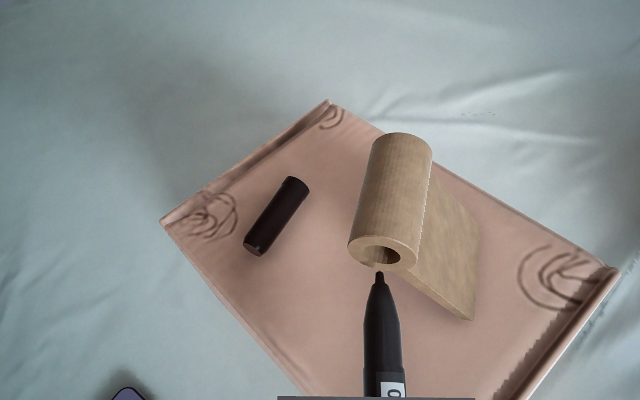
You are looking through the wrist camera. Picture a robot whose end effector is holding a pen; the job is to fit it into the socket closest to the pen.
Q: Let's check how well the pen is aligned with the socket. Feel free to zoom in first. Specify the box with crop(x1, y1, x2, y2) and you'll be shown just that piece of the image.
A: crop(270, 180, 480, 390)
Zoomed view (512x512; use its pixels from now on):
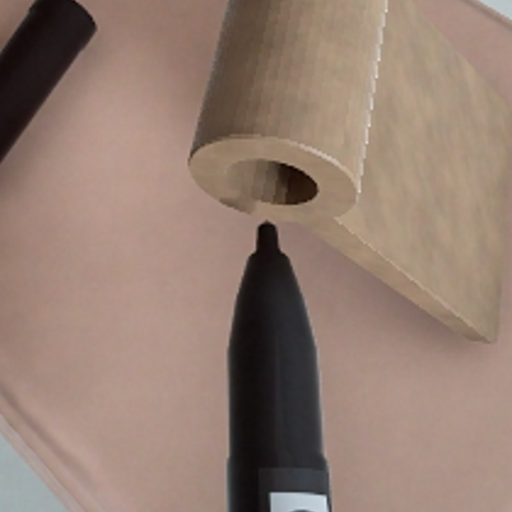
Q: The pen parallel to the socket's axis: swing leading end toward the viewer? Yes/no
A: no
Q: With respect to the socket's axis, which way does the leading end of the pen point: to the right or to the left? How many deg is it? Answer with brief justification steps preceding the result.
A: Leading end at [266, 219]
30 mm back along its center line: [274, 407]
If it were straight, that would be at [231, 399]
The difference has a component of 44.6 px to the right
At about 6.8 px/mm, that's 44.6 / 6.8 = 6.6 mm
Its back end leans asin(6.6 / 30) = 13° that way, so its leading end points to the left
Answer: 13° left
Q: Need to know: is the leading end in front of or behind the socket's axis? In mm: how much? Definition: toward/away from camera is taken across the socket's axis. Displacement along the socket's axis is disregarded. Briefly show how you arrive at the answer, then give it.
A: Leading end at [266, 219], socket at [271, 182]
Gap along the axis ≈ 3.3 mm
Pushed straight in, it lands at [270, 201]
Its miss has a component of 18.5 px away from the viewer
Scale that way ≈ 2.76 px/mm
Offset = 18.5 / 2.76 = 6.7 mm
Answer: 6.7 mm behind
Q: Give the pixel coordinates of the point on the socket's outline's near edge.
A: [275, 161]
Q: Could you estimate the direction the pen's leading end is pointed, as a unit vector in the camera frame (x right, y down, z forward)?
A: [0.03, -0.86, 0.50]
